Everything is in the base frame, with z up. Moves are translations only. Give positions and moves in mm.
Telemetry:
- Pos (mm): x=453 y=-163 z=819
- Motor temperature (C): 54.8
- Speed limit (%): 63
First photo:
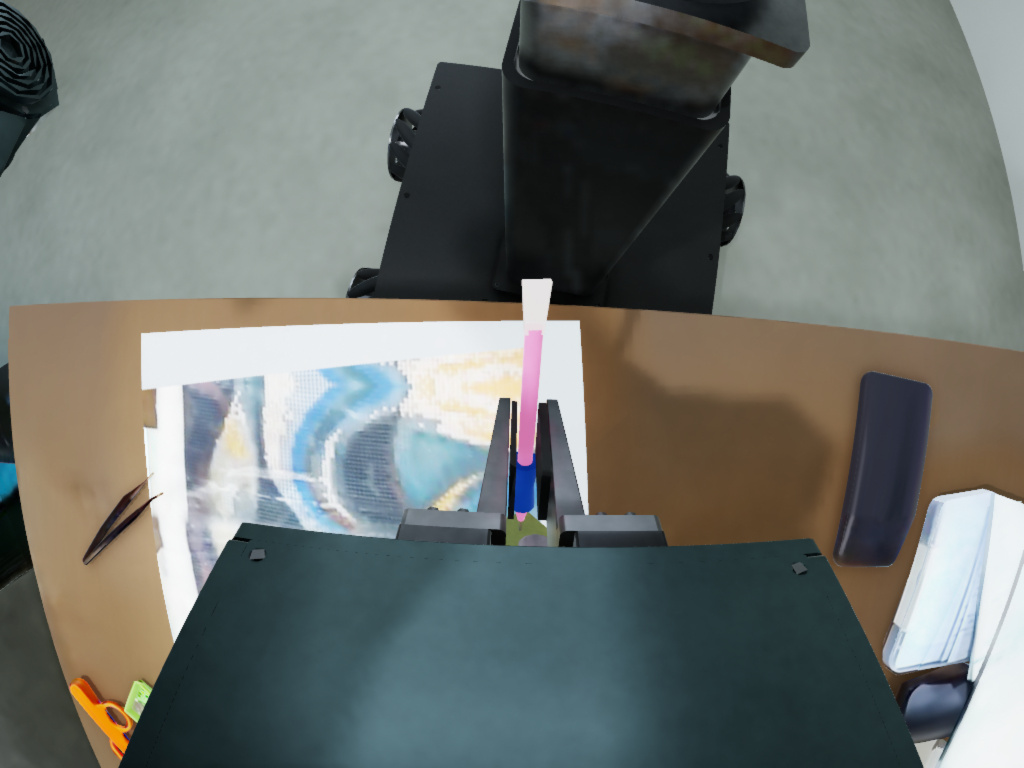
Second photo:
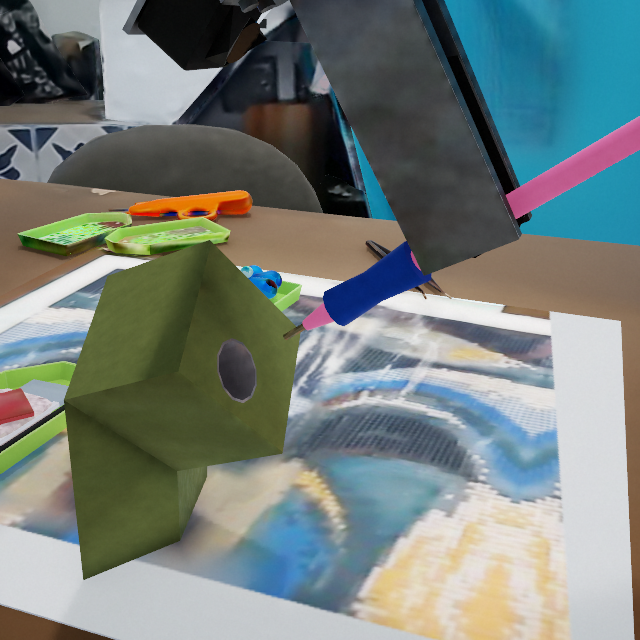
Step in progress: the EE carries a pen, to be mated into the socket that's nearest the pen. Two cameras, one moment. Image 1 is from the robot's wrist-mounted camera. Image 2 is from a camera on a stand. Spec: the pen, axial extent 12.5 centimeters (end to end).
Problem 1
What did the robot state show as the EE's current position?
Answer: x=453 y=-163 z=819
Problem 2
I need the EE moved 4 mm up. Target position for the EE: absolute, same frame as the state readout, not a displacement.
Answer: x=453 y=-163 z=823
